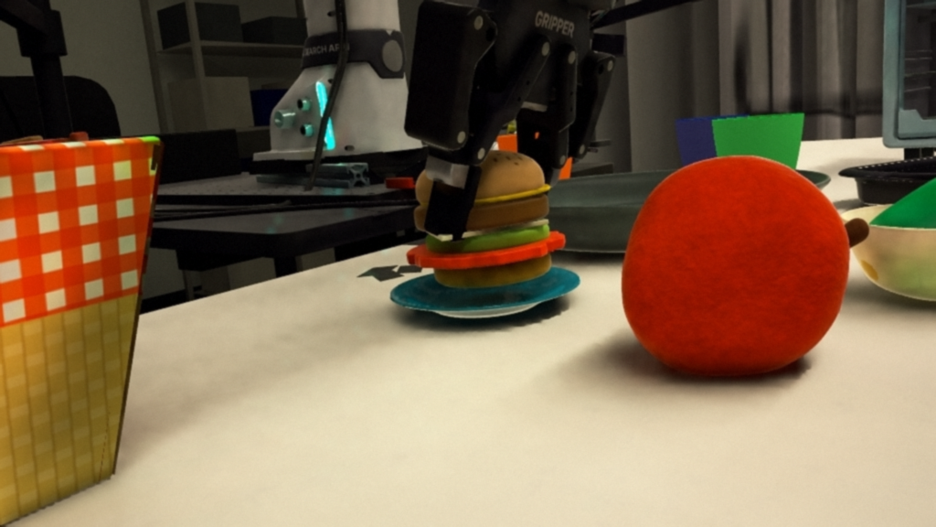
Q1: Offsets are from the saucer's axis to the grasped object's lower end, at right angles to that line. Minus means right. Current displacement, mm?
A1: -4.8 mm
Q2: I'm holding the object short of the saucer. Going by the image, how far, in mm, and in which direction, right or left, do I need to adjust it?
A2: 4.8 mm, left
